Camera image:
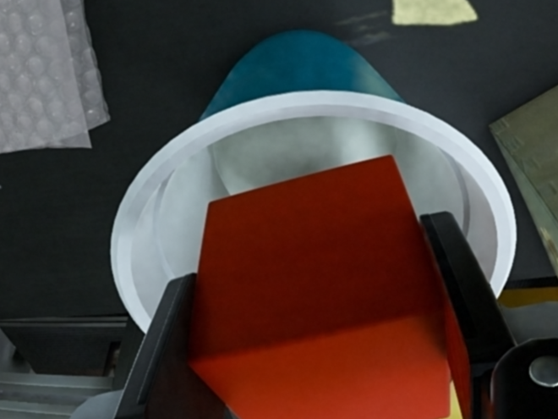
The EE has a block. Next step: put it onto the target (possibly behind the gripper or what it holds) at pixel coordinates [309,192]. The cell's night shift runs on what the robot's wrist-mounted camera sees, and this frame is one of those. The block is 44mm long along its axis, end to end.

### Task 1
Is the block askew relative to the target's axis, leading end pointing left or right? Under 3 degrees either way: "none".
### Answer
none

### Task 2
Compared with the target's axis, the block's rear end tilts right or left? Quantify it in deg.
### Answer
0.5 degrees right

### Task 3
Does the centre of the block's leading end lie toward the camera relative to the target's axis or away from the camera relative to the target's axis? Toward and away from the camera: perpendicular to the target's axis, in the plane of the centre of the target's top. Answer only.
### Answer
toward

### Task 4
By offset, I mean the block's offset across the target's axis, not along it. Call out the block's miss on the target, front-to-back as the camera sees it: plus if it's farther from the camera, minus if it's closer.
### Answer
-4.2 mm

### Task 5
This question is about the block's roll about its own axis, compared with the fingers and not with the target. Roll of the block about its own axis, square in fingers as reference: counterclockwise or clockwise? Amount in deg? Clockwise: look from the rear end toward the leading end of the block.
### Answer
0.6 degrees clockwise

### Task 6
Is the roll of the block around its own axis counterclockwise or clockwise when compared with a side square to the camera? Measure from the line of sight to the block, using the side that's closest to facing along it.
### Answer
counterclockwise
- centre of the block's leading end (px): [321, 243]
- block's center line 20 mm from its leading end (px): [328, 304]
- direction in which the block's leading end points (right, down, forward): [-0.08, -0.72, 0.69]
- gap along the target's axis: 29.0 mm
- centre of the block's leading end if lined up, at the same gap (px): [315, 256]
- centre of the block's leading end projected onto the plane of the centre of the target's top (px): [314, 180]
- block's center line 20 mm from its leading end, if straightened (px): [327, 303]
